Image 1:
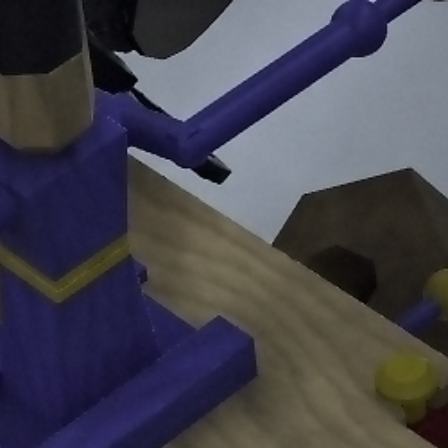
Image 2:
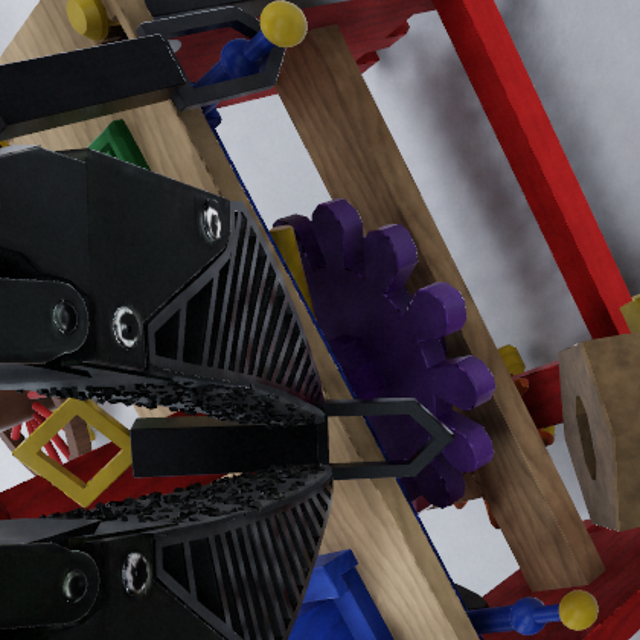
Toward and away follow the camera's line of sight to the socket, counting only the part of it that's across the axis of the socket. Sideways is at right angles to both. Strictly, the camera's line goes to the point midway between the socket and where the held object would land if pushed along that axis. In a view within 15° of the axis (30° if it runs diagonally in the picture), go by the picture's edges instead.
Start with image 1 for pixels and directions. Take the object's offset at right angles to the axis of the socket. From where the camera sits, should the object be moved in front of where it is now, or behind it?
in front
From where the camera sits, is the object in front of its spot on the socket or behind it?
behind
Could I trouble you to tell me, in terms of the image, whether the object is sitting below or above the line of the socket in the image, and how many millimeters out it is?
Above, 1 mm
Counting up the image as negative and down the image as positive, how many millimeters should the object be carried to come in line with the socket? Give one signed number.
+1 mm
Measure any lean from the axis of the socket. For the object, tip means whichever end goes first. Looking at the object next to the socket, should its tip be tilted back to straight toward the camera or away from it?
Its tip should be tilted back away from the camera.
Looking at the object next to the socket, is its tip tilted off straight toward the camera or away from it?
Its tip is tilted off toward the camera.
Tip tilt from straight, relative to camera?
9.2° toward the camera.
